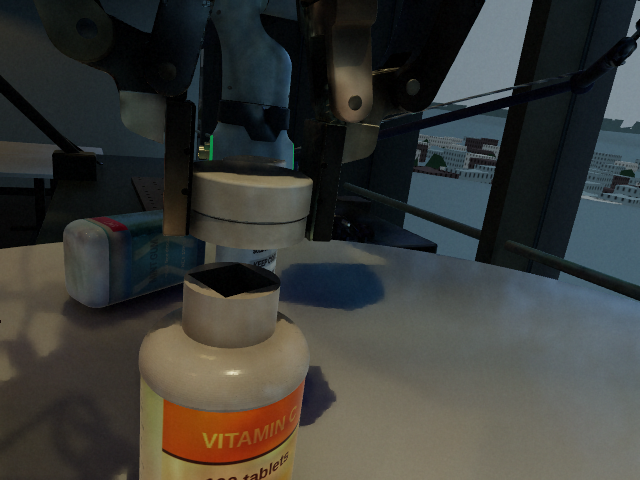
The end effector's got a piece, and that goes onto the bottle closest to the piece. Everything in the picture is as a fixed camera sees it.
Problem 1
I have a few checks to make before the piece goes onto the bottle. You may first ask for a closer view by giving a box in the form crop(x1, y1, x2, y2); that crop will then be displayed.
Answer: crop(160, 120, 350, 310)
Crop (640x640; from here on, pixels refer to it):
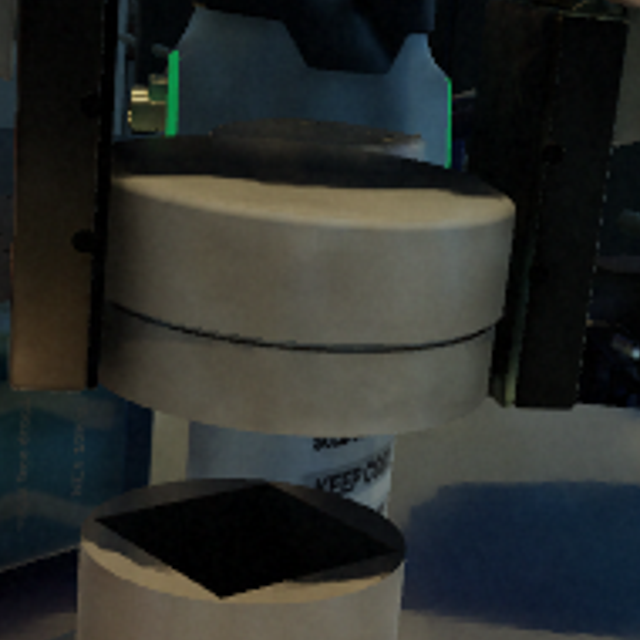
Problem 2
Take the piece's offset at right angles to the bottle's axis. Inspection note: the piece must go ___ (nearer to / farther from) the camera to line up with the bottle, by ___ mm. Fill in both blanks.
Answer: Nearer to, 3.6 mm
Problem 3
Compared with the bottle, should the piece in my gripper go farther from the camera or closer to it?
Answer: It should go closer to the camera.
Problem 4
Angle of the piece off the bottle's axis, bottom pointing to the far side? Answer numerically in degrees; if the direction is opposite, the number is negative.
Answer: 1
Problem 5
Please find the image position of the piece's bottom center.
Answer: [290, 368]
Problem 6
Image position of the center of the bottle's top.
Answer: [247, 534]
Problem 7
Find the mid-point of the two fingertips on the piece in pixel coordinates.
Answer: [289, 380]
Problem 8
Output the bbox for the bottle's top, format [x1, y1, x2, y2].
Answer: [79, 477, 406, 604]
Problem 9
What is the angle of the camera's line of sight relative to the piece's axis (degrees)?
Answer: 73
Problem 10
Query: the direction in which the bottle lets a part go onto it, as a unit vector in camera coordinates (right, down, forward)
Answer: [-0.13, 0.95, 0.29]
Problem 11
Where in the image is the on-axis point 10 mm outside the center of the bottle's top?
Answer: [254, 438]
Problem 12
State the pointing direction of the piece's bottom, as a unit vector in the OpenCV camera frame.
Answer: [-0.13, 0.94, 0.30]
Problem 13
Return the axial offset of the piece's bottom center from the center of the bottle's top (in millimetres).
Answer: 16.2
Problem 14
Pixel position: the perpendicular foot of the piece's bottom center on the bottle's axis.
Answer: [259, 375]
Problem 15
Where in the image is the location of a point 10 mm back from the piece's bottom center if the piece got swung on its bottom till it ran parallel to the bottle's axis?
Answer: [299, 267]
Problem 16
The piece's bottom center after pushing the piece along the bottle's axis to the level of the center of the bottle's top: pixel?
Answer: [278, 523]
